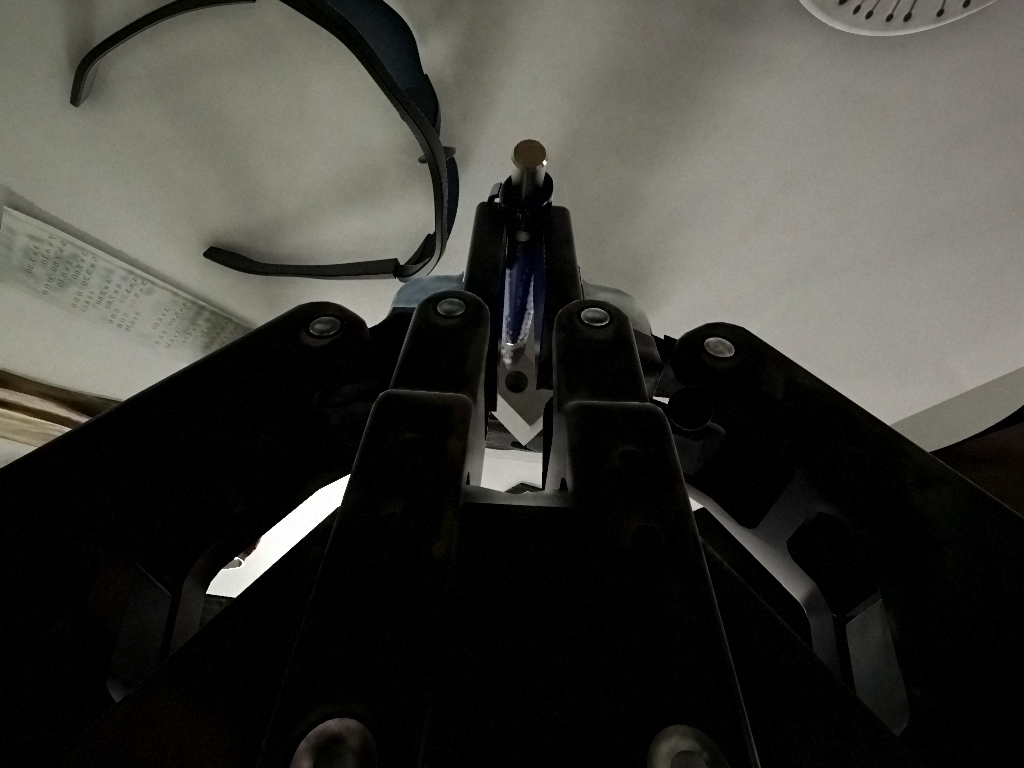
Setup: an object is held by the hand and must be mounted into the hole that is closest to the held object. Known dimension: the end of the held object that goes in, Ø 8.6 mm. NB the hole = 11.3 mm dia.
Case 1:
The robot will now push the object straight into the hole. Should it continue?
No. Tilt the object's rear end 5° away from the camera, pivoting on its leading end. Shift the object 3.7 mm right. Then push it straight in.
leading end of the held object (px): [510, 369]
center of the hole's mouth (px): [516, 381]
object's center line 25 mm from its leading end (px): [511, 353]
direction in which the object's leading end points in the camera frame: [-0.03, 0.24, 0.97]
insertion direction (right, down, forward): [-0.05, 0.32, 0.95]
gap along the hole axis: 15.7 mm
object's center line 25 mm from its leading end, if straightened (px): [512, 349]
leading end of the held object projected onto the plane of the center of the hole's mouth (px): [508, 381]
